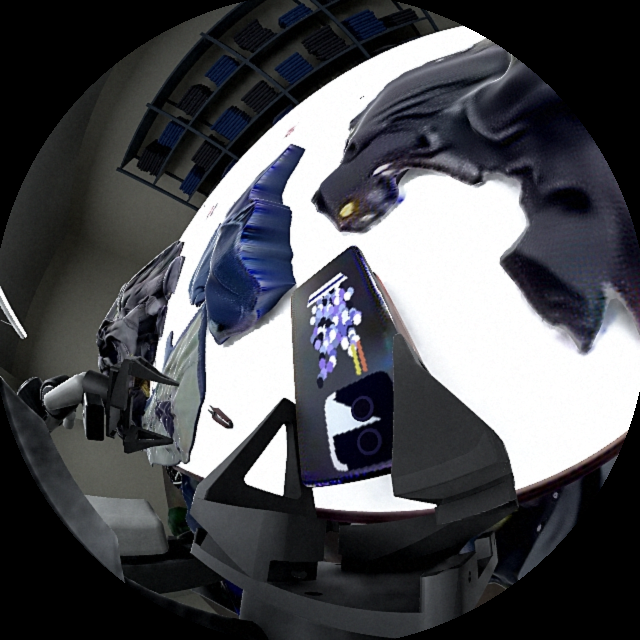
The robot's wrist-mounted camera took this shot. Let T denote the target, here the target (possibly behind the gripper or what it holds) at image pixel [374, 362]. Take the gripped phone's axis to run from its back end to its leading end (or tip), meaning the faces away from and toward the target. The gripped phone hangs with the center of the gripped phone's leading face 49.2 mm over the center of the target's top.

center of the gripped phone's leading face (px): [343, 347]
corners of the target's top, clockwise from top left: [318, 307], [372, 268], [452, 439], [369, 467]
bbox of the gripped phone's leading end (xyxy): [296, 248, 446, 488]
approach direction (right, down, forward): [0.62, 0.28, 0.73]
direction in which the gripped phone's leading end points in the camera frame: [0.66, 0.46, 0.59]
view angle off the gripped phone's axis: 45°
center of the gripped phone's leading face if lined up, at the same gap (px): [341, 352]
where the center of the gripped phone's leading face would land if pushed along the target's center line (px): [375, 358]
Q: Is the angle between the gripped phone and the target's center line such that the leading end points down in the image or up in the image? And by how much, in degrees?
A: down, 10°
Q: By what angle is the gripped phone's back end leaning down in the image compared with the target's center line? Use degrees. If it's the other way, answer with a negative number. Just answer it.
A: -10
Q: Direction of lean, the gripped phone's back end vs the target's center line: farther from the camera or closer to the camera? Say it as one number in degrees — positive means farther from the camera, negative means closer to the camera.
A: 9
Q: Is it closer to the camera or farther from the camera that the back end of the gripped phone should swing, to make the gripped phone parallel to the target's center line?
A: closer
